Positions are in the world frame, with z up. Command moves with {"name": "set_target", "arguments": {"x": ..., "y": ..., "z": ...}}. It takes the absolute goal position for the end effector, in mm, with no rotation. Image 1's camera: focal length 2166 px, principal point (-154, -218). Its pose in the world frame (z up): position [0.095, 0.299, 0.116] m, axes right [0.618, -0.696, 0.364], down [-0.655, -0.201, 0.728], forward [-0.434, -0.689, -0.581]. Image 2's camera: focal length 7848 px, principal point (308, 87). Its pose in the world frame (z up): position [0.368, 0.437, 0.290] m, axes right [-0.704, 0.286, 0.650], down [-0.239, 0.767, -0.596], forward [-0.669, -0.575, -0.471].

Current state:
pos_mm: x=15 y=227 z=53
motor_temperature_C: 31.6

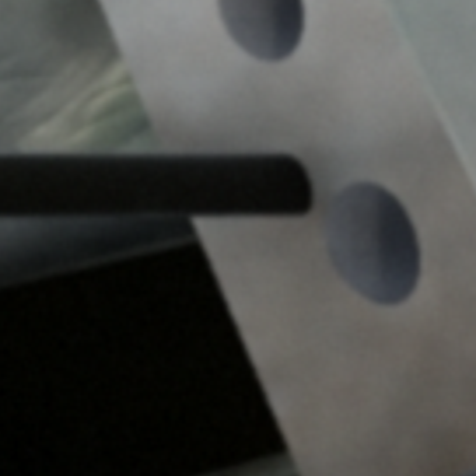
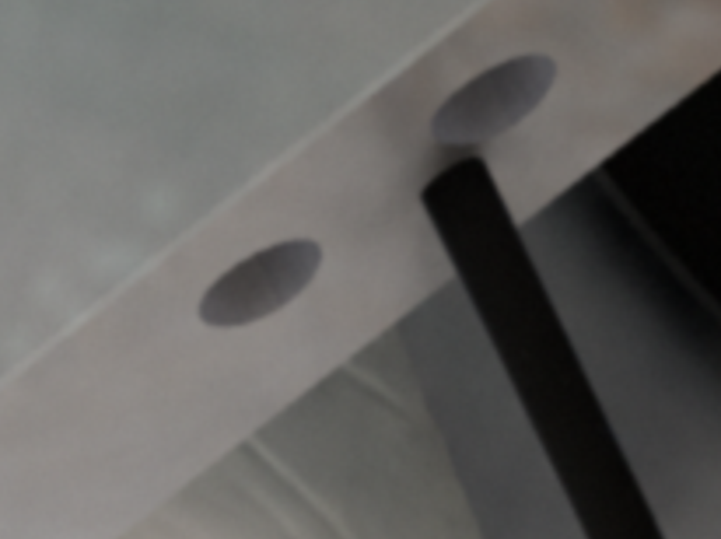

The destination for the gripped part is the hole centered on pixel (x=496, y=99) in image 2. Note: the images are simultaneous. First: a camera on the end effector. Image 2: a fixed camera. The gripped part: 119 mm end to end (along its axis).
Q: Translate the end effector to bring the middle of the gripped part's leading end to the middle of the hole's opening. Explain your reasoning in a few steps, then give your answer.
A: Now at x=15 y=227 z=53
Move by x=3 y=0 z=8
x: 15 + 3 = 18
y: 227 + 0 = 227
z: 53 + 8 = 61
Final answer: {"name": "set_target", "arguments": {"x": 18, "y": 227, "z": 61}}
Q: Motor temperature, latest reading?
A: 31.6 C
